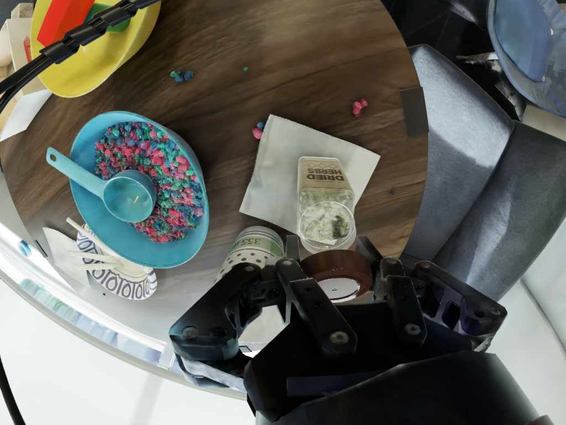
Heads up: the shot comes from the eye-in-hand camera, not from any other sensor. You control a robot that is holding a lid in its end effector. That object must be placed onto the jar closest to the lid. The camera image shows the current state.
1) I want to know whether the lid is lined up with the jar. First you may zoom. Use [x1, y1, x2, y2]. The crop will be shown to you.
[240, 190, 400, 350]
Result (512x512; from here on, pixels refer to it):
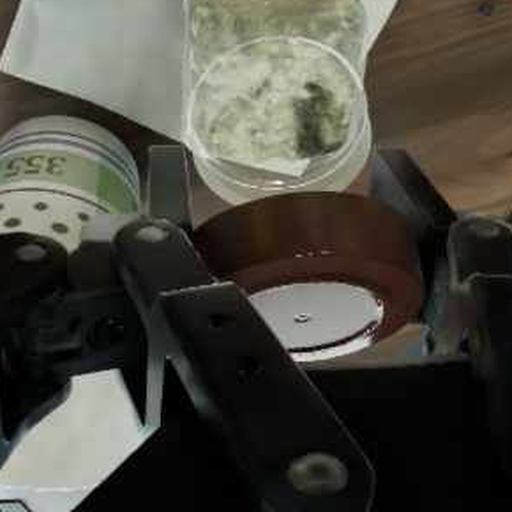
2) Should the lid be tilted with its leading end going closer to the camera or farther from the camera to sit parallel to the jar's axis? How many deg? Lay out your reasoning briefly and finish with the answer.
If it were straight, the lid would be seen about 45° from end-on
It's seen about 60° from end-on
Its rear end leans 60 - 45 = 15° farther from the camera, so its leading end points closer to the camera
Final answer: Farther, 15°
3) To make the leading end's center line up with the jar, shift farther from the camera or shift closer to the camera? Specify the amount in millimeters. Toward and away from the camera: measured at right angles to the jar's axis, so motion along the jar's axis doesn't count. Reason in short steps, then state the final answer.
Leading end at (297, 258), jar at (282, 145)
Gap along the axis ≈ 26.4 mm
Pushed straight on, it lands at (284, 171)
Its miss has a component of 26.1 px farther from the camera
Scale that way ≈ 3.76 px/mm
Offset = 26.1 / 3.76 = 6.9 mm
Final answer: Closer, 6.9 mm
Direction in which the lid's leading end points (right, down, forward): [0.02, -0.72, 0.69]
